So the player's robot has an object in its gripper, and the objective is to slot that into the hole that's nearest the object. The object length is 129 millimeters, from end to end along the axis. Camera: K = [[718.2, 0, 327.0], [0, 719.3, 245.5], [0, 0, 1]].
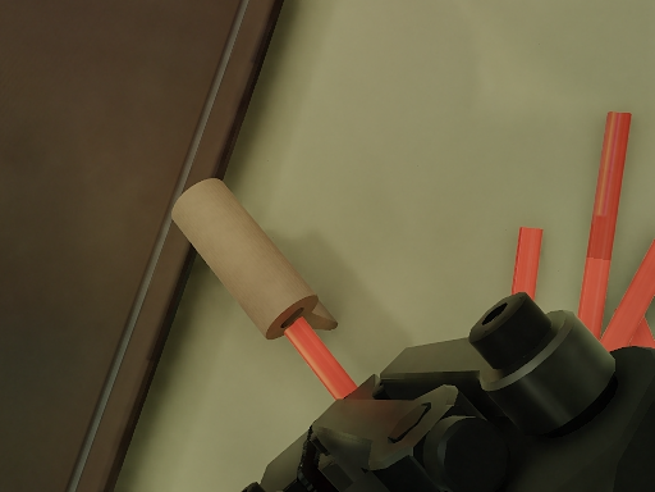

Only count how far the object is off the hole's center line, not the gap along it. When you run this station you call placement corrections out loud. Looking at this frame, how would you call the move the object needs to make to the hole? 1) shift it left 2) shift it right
2

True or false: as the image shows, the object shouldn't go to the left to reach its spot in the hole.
True
